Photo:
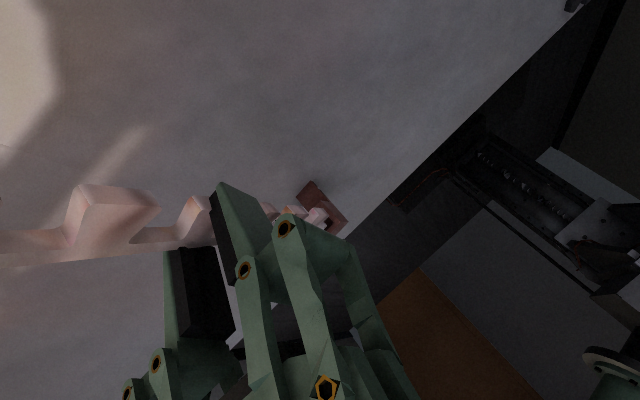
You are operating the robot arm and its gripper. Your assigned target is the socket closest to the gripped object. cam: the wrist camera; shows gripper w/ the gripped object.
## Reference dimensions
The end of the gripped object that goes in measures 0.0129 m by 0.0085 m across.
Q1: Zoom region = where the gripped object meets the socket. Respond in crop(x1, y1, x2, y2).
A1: crop(280, 180, 380, 280)
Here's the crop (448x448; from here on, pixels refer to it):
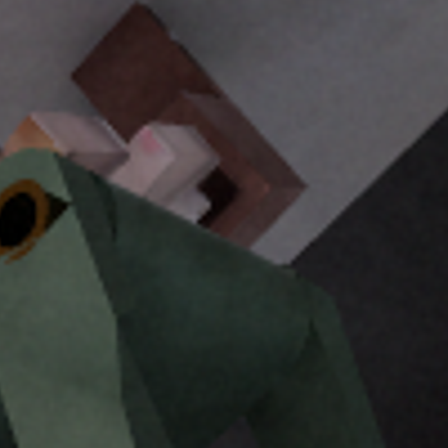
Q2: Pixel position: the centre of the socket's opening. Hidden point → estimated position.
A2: (202, 198)
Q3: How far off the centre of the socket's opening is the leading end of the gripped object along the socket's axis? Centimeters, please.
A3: Hard to tell at this size: probably 0.00 to 1.60 cm. A closer look would settle it.
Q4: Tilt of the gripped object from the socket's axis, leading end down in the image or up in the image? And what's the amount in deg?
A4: Unclear from this view: somewhere between 34 degrees up and 18 degrees down. I'd look again from closer, or from another side.
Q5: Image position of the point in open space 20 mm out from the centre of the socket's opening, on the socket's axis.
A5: (169, 199)
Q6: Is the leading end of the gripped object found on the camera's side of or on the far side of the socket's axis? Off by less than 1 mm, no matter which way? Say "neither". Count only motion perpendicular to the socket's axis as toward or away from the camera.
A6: Far side
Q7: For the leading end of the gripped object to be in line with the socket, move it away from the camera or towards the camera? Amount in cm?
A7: Towards, 0.30 cm
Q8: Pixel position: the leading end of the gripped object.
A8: (181, 209)
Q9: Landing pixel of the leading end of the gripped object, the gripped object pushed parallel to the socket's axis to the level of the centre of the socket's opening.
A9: (189, 209)
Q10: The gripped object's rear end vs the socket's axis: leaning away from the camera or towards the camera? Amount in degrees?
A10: Hard to tell from this view: somewhere between 14 degrees towards and 38 degrees away. A closer look or another angle would help.
